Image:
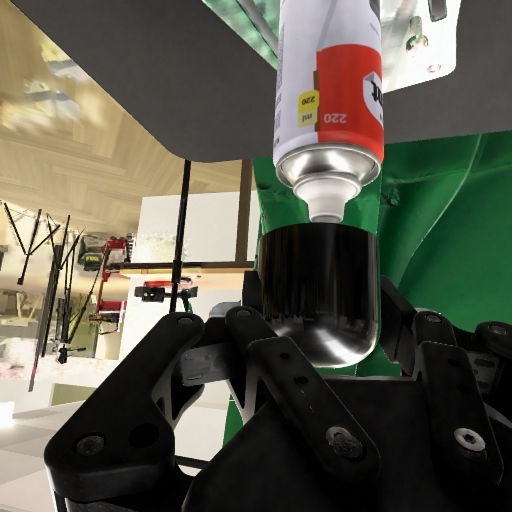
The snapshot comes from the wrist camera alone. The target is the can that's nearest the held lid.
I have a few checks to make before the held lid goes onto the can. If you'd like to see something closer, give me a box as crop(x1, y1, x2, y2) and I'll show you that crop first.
crop(170, 130, 410, 370)
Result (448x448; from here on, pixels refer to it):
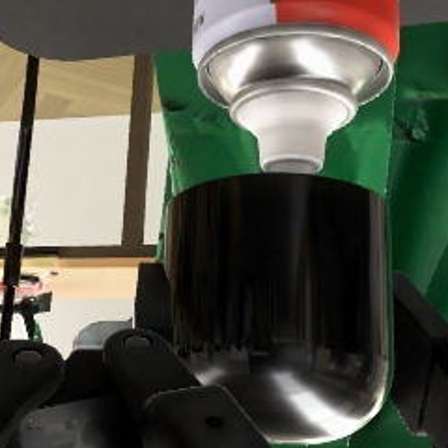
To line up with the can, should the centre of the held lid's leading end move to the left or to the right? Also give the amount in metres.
right, 0.0038 m
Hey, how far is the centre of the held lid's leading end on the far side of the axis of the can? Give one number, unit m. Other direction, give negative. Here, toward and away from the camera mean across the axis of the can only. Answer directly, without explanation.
-0.0036
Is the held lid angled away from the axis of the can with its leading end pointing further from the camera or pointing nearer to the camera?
further
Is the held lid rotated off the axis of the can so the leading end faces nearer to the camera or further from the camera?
further
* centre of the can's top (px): (291,168)
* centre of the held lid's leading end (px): (275,215)
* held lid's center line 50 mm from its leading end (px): (273,428)
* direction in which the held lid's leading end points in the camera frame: [0.06, -0.95, 0.31]
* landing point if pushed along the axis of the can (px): (276,164)
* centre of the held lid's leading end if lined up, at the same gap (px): (290,219)
